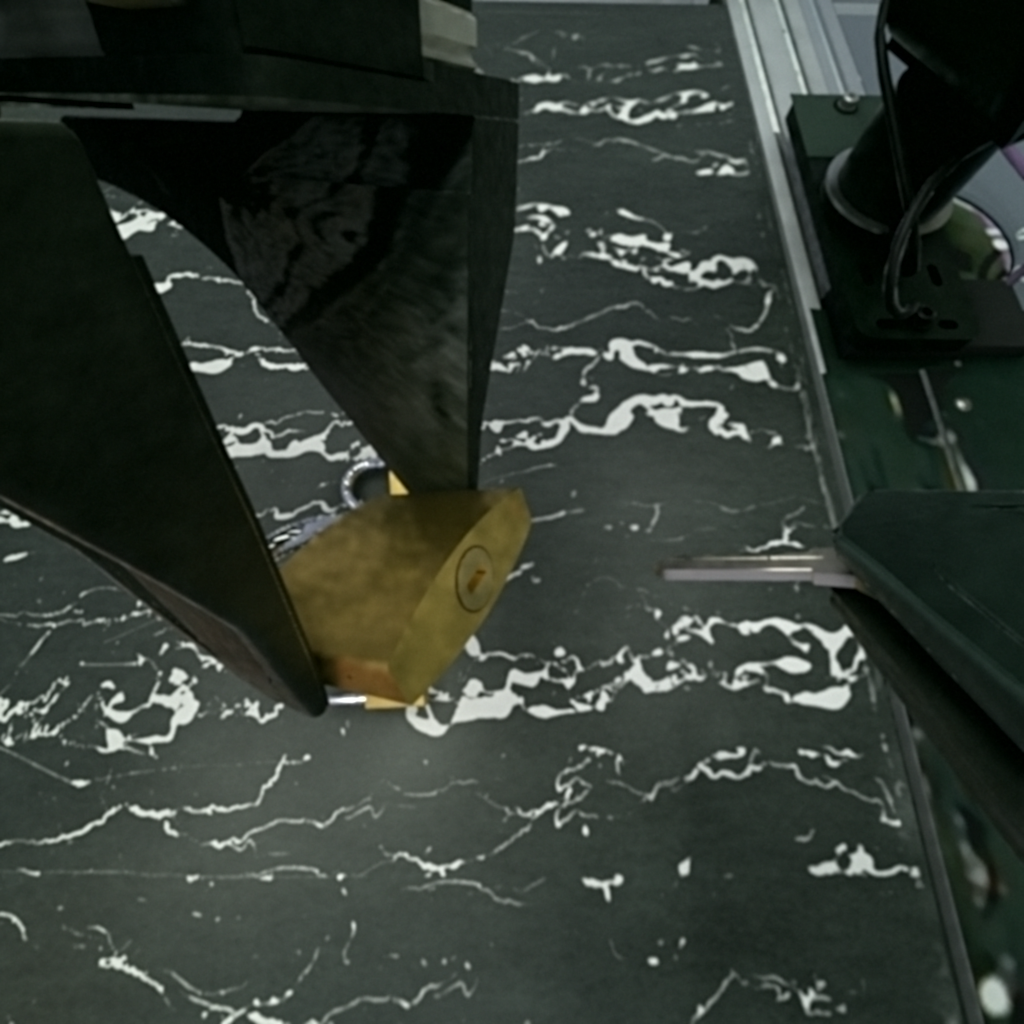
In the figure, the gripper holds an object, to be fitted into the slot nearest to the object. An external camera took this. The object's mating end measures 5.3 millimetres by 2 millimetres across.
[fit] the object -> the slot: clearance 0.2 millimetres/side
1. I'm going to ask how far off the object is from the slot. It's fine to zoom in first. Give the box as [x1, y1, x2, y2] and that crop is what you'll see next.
[330, 250, 870, 790]
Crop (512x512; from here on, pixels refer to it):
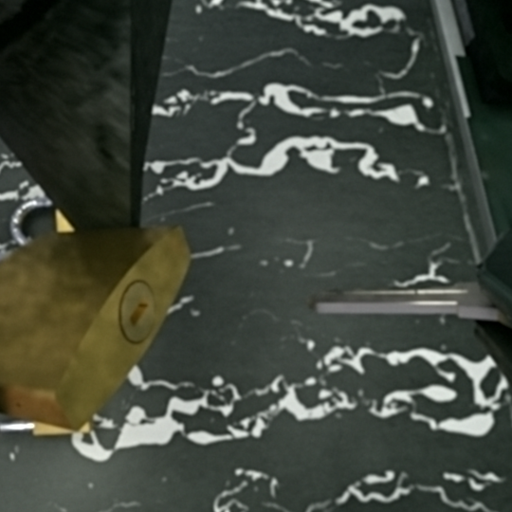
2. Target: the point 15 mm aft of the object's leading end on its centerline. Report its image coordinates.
(411, 301)
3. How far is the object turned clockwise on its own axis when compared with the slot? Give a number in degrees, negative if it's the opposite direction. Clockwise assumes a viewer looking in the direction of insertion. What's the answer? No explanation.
+11
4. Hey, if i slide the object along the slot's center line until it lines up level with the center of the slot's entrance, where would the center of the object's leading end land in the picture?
(152, 296)
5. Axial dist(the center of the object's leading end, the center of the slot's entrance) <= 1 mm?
no
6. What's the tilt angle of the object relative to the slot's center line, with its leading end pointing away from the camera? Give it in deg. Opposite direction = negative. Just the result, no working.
-1
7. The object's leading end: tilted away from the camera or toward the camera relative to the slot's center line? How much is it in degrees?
toward, 1°
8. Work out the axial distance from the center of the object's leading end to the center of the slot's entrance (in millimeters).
30.1 mm
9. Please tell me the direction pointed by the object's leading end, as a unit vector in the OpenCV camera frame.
[-0.88, 0.06, 0.47]
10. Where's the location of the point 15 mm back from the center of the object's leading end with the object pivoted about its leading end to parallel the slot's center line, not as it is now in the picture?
(411, 306)
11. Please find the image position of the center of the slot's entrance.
(139, 311)
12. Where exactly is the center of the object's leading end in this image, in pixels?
(308, 302)
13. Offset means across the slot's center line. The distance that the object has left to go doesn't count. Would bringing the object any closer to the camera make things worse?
No
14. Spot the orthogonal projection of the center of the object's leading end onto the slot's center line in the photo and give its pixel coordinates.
(301, 320)
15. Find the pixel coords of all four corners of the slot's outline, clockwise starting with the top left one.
(144, 296), (148, 305), (133, 328), (129, 318)
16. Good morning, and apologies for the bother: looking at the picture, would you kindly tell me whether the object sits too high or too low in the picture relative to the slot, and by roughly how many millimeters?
Too high, by 3.0 mm
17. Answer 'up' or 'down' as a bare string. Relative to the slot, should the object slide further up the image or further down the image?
down
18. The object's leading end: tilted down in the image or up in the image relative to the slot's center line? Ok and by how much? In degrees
down, 3°
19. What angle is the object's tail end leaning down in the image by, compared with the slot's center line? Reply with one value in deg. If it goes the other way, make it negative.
-3
